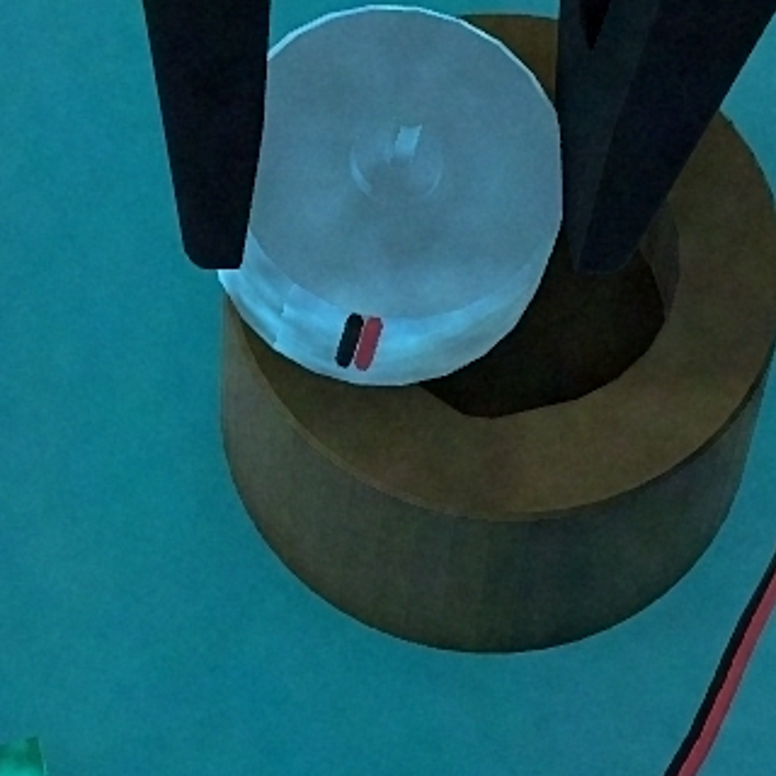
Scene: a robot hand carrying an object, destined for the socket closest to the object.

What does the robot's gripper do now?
Tilt the object's top 4° left and 5° to the far side, pivoting on its leading end. Shift the object 9 mm right and 2 mm to the far side. Then slide it straight in.
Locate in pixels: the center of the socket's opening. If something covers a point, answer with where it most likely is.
(507, 257)
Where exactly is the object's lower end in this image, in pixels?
(378, 223)
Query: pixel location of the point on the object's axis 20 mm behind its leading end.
(408, 119)
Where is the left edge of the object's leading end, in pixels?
(208, 198)
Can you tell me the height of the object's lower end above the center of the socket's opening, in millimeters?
6 mm
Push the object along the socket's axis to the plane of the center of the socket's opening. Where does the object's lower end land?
(375, 262)
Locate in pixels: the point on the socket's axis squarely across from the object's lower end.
(512, 218)
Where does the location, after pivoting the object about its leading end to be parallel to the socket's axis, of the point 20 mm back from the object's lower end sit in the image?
(391, 91)
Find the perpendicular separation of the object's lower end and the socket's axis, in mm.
9 mm
